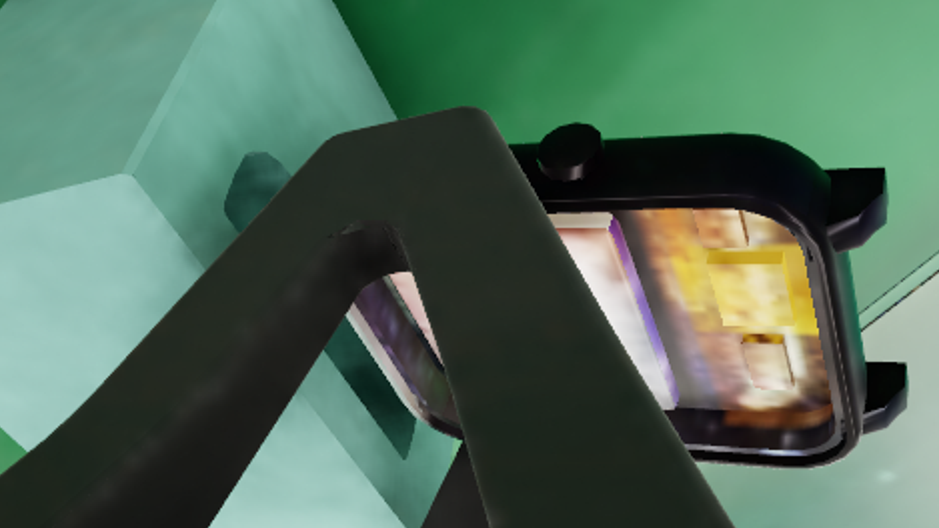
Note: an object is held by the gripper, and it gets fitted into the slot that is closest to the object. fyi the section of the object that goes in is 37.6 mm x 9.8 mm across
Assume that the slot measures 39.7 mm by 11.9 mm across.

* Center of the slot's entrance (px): (337, 306)
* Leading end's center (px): (345, 302)
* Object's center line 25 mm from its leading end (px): (579, 305)
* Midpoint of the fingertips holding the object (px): (486, 280)
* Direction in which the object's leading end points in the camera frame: [-0.90, 0.00, 0.43]
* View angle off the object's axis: 57 deg
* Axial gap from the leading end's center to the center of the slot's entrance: 2.2 mm
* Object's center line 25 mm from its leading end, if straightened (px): (582, 259)
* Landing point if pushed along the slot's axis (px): (326, 305)
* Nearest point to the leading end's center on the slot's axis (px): (356, 303)
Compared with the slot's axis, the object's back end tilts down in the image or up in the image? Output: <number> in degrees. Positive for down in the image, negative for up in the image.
+9
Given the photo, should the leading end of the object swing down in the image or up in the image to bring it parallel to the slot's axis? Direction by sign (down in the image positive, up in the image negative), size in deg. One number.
+9
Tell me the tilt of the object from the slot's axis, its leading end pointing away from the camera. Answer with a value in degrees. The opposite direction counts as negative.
+5
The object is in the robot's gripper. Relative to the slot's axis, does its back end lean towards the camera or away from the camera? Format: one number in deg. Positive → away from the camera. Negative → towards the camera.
-5
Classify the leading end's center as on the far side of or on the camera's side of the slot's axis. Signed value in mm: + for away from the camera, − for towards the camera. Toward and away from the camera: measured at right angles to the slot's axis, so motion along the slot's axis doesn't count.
-2.2
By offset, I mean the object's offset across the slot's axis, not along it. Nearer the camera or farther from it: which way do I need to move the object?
Farther from it.
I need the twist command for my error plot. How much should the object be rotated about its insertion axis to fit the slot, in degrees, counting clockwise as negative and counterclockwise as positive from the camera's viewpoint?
-3°
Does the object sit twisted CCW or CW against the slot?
It sits twisted 3° CCW.
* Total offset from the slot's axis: 2.3 mm
